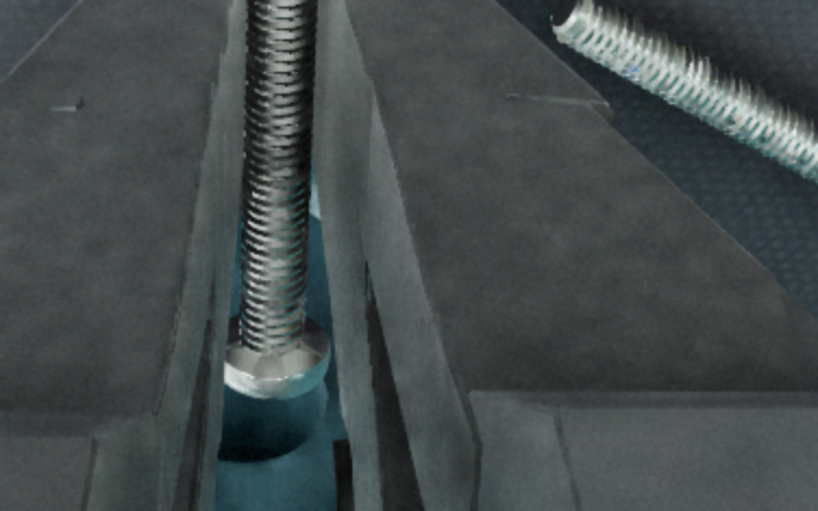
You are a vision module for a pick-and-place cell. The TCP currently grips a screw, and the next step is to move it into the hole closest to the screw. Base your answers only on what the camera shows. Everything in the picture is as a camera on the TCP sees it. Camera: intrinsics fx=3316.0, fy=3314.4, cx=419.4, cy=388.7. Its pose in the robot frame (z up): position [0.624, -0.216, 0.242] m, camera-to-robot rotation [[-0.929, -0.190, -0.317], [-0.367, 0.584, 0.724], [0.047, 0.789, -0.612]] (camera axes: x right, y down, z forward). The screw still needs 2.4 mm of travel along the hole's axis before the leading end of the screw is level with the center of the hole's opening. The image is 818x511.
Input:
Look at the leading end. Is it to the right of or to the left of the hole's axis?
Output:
right
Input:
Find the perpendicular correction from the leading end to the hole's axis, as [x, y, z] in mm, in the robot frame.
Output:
[1.4, 0.5, -0.4]
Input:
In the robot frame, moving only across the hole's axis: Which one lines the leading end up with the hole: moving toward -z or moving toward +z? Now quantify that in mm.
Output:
0 mm
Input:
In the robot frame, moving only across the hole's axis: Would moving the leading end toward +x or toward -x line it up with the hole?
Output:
+x
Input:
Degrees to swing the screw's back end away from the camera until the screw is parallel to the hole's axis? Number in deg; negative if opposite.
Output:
-13
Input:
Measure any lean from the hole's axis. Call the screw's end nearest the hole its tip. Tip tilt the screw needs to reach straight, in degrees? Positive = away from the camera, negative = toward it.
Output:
+13°
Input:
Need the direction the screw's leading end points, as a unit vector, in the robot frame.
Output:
[-0.30, 0.93, 0.23]
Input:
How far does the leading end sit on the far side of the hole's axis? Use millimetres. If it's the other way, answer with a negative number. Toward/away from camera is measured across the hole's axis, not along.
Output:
0
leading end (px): [270, 377]
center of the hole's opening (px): [244, 396]
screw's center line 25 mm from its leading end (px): [281, 26]
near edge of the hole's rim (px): [242, 462]
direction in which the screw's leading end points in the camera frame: [-0.05, 0.78, 0.63]
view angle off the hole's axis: 38 degrees
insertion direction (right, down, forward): [-0.05, 0.61, 0.79]
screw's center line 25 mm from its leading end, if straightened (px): [278, 93]
